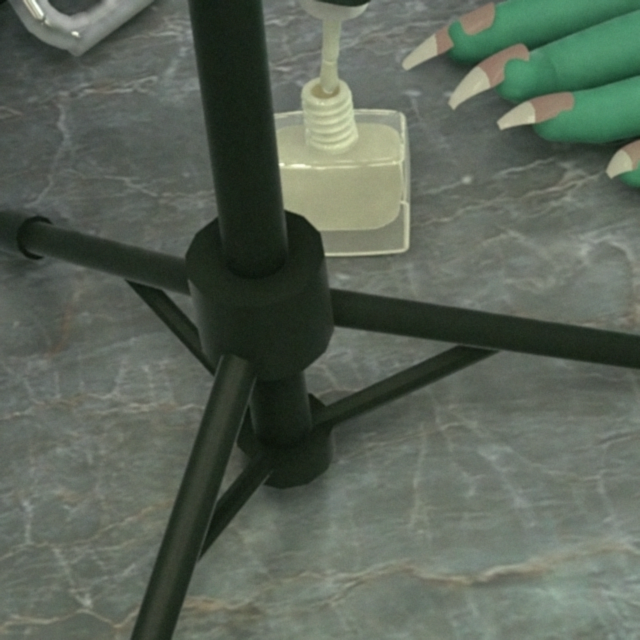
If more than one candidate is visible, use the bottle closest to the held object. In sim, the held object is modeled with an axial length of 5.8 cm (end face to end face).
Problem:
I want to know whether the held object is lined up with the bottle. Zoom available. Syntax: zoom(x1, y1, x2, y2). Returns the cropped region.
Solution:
zoom(220, 0, 390, 170)
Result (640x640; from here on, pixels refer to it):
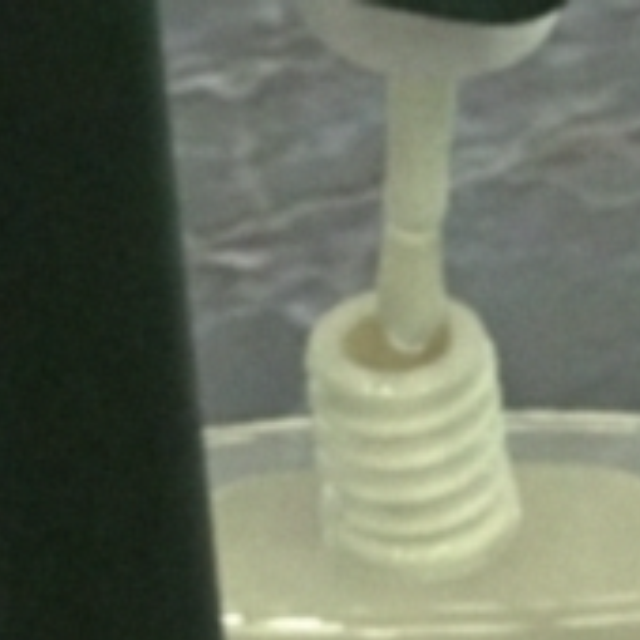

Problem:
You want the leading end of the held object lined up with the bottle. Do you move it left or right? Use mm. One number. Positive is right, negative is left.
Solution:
-0.7

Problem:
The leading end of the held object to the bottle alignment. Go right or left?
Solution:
left

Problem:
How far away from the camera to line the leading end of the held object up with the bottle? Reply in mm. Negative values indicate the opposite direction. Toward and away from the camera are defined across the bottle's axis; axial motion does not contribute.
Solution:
4.4

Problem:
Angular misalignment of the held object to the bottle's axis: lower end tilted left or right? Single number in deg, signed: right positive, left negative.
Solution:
-7.4
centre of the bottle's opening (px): x=395, y=339
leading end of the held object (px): x=406, y=340
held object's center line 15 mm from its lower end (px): x=418, y=153
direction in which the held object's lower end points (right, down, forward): [-0.04, 0.66, 0.75]
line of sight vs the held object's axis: 47.9°
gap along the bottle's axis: 3.7 mm
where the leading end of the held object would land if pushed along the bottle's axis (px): x=412, y=385
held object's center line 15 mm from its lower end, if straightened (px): x=385, y=151
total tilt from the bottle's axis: 7.5°
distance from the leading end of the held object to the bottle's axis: 4.5 mm
